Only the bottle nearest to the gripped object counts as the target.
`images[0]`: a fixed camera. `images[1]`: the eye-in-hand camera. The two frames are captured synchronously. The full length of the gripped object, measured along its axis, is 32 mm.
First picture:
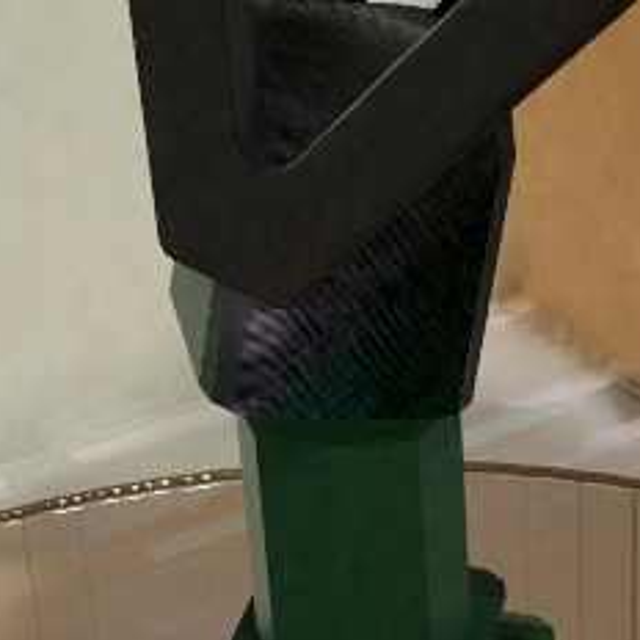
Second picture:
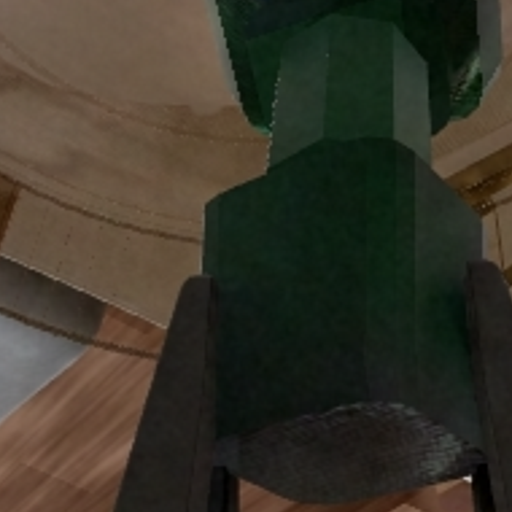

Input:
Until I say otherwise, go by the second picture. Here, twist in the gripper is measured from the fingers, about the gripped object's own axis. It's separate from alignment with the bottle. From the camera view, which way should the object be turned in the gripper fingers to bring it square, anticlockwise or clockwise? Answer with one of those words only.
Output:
clockwise
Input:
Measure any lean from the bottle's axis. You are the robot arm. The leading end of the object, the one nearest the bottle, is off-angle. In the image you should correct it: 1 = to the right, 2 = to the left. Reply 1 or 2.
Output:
1
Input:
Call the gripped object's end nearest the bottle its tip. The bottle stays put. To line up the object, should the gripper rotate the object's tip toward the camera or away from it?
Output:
Rotate the tip 12° away from the camera.
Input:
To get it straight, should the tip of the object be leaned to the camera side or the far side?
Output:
Lean it 12° to the far side.
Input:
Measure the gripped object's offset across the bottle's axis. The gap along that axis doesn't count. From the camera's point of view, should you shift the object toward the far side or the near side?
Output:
The far side
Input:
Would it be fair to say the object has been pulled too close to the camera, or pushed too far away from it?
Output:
pulled
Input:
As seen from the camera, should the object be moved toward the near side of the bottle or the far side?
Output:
far
